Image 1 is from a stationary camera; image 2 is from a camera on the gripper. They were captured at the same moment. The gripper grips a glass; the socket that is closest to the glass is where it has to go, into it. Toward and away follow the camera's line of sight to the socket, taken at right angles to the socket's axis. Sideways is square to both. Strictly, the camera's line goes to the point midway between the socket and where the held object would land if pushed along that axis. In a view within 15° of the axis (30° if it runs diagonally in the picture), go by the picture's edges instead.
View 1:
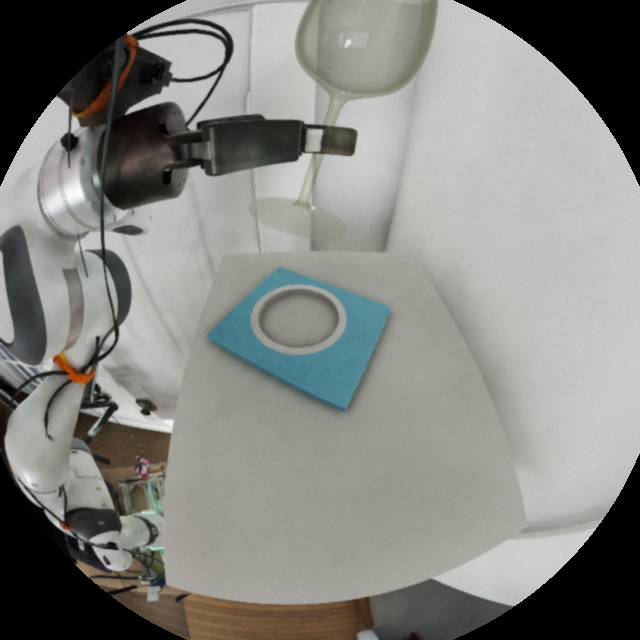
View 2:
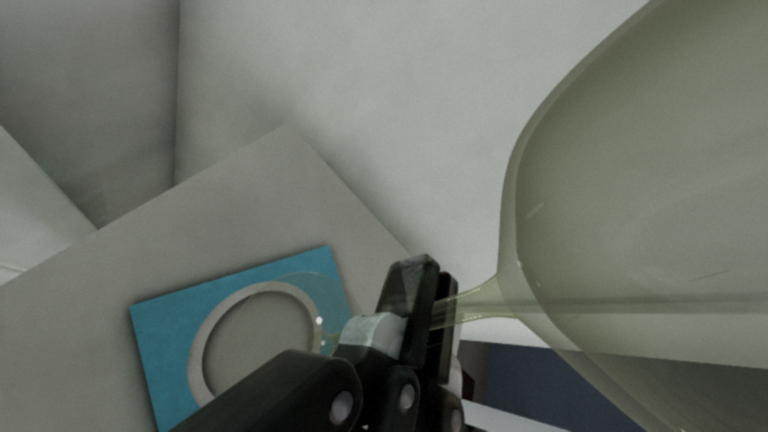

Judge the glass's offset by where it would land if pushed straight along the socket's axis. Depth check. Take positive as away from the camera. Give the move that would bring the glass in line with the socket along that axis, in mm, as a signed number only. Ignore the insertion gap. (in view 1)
-11.6

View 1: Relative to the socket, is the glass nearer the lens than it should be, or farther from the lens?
Farther

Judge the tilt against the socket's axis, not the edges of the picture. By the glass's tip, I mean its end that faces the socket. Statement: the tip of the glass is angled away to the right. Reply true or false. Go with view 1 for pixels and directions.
false

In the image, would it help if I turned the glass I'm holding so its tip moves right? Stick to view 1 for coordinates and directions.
Yes

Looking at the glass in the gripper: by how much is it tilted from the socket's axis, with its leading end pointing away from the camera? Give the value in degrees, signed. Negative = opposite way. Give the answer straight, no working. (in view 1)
-2

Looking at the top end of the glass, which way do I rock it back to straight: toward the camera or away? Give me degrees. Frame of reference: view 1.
Toward the camera, 2°

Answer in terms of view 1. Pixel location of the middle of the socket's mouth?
(298, 314)

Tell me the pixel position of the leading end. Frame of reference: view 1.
(298, 216)

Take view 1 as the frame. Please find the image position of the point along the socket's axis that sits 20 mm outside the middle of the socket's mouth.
(298, 301)

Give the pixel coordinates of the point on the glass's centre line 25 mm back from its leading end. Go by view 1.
(307, 189)

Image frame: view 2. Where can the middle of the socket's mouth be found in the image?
(266, 343)

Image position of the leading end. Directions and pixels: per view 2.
(310, 350)

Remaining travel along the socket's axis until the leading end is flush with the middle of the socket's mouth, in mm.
104.7 mm

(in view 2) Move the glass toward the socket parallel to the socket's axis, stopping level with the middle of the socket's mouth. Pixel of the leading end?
(255, 335)

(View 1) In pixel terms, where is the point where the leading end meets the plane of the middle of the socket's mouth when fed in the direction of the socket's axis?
(298, 307)

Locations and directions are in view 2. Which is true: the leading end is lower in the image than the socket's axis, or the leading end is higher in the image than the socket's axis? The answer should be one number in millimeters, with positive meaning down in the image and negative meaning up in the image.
-3.4

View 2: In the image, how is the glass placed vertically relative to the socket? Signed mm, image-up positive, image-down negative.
+3.4 mm

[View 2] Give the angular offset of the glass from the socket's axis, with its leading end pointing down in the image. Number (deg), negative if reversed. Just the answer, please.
+15

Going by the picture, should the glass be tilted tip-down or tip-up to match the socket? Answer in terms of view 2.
tip-up
